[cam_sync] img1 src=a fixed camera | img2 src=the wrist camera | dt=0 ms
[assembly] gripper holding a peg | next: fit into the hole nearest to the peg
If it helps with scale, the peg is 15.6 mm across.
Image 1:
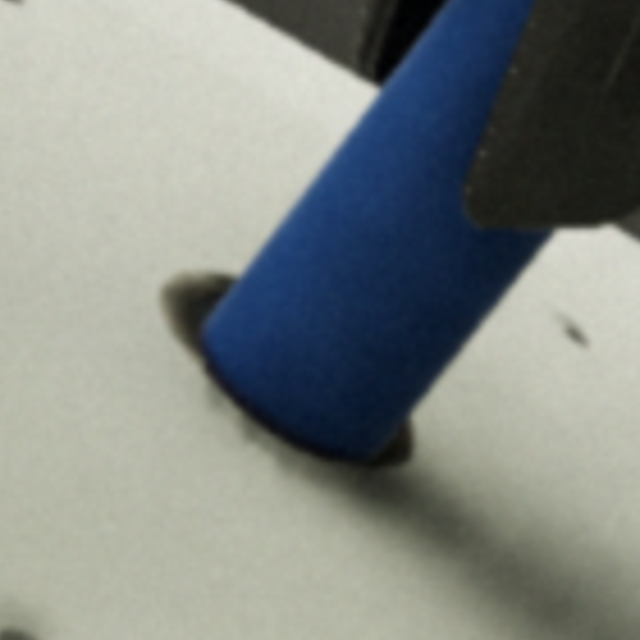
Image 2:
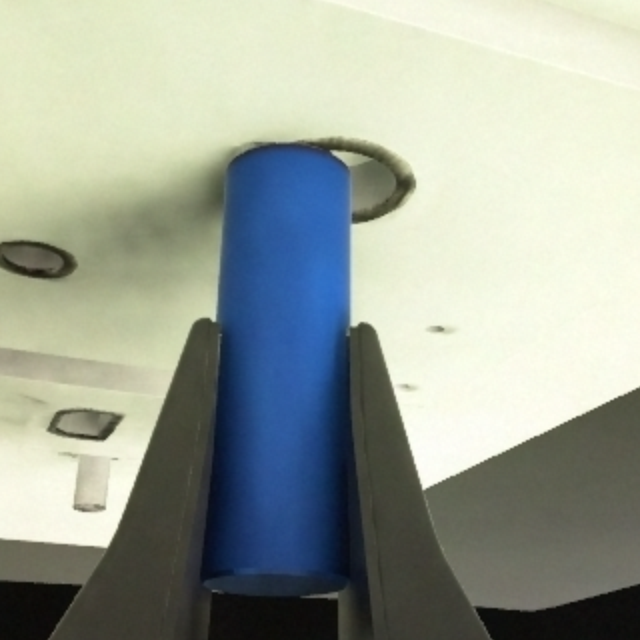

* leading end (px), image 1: x=288, y=394
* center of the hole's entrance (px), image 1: x=295, y=367
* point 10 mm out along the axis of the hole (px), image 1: x=371, y=267
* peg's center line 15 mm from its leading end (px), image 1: x=408, y=239
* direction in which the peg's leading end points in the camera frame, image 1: [-0.62, 0.75, 0.22]
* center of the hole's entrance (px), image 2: x=330, y=186
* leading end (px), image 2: x=288, y=173
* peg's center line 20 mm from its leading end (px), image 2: x=283, y=321
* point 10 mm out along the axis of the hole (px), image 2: x=329, y=255
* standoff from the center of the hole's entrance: 0.0008 m
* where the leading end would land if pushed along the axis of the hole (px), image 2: x=288, y=168
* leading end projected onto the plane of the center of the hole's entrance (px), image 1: x=282, y=402
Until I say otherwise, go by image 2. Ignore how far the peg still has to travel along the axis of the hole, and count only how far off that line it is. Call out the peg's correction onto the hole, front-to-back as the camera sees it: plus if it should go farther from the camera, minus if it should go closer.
+4.2 mm
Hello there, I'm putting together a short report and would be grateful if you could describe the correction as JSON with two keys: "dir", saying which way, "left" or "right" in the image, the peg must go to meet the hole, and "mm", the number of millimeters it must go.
{"dir": "right", "mm": 5.3}
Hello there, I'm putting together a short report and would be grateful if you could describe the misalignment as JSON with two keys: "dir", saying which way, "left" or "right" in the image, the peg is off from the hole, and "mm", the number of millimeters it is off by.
{"dir": "left", "mm": 5.3}
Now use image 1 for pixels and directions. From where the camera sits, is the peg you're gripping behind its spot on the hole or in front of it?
In front
